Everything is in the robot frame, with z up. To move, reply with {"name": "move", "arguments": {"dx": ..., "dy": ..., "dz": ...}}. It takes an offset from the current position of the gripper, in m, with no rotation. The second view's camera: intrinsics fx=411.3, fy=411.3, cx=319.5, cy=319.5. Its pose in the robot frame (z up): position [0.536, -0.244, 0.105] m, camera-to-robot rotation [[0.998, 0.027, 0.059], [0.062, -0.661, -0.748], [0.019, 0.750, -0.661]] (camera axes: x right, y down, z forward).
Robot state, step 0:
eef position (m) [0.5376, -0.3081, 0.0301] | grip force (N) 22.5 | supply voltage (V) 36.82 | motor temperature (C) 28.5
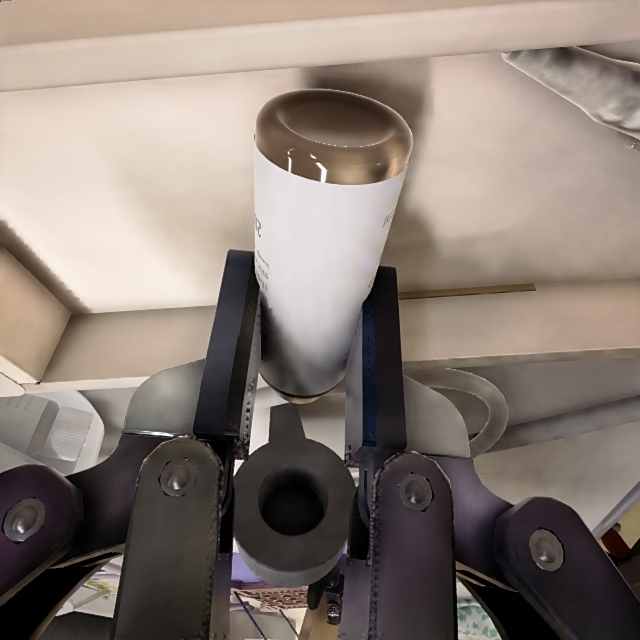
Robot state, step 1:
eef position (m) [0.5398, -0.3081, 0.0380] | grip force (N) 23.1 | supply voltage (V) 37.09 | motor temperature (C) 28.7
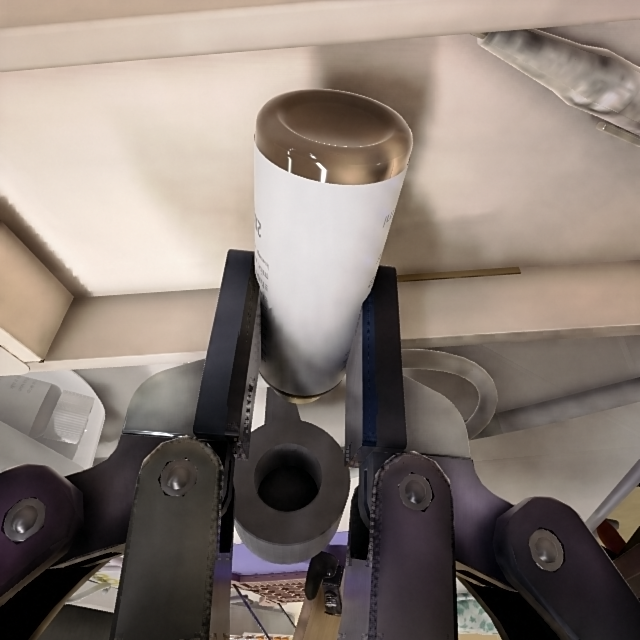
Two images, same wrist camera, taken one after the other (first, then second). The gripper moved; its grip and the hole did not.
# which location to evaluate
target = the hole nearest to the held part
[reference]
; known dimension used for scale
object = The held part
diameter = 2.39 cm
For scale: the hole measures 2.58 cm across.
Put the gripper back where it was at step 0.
{"name": "move", "arguments": {"dx": -0.0022, "dy": 0.0000, "dz": -0.0079}}
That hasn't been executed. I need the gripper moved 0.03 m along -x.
{"name": "move", "arguments": {"dx": -0.0300, "dy": 0.0000, "dz": 0.0000}}
